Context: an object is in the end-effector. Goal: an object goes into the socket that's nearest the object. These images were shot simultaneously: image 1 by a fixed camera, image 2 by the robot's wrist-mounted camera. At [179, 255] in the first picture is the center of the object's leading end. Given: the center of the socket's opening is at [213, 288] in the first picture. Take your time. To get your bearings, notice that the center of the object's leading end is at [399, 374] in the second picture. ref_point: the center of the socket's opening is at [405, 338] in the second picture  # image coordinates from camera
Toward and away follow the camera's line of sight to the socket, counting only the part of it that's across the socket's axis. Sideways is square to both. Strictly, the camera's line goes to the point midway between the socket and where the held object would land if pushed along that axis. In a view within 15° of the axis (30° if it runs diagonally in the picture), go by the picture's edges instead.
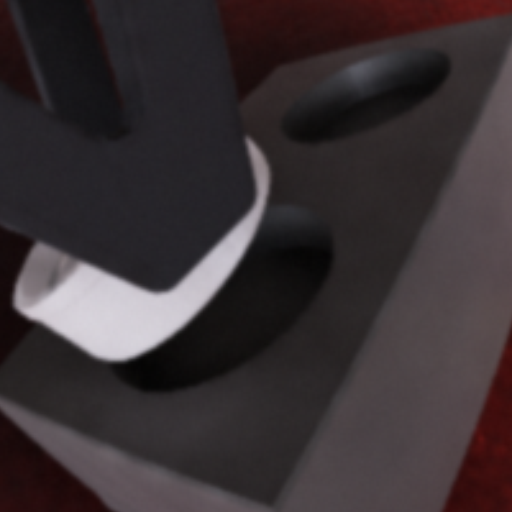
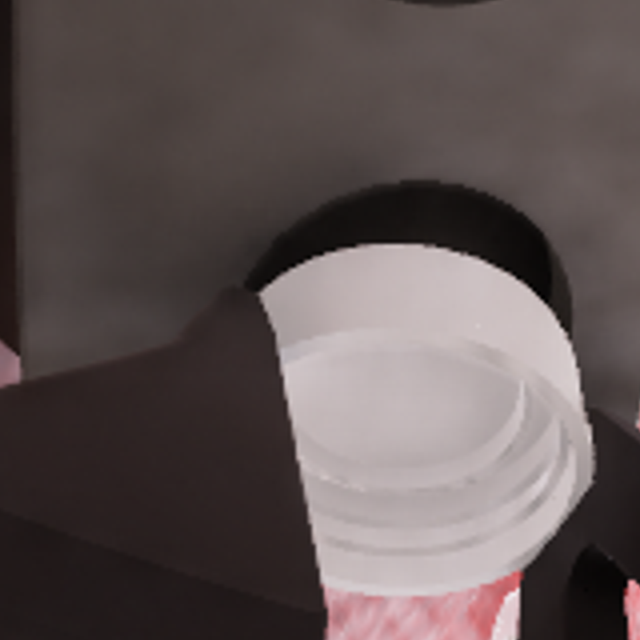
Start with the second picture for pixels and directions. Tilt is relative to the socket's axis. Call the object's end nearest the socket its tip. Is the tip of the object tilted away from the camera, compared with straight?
No
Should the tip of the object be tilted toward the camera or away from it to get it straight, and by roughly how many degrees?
Away from the camera, 6.6°
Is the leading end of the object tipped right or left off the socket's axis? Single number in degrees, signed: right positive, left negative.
13.5
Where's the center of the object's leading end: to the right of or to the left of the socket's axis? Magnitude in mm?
1.6 mm left
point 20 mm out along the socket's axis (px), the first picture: [129, 167]
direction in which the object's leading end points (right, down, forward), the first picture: [0.66, 0.57, 0.49]
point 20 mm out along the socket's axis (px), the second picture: [444, 453]
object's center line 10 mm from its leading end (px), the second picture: [396, 447]
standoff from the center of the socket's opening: 6.2 mm
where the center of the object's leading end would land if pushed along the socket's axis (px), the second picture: [389, 341]
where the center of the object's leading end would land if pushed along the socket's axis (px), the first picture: [204, 289]
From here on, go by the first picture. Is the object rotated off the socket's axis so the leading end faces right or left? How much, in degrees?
14.7 degrees right
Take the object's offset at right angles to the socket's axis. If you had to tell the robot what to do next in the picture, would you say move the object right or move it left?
I'd say move it right.
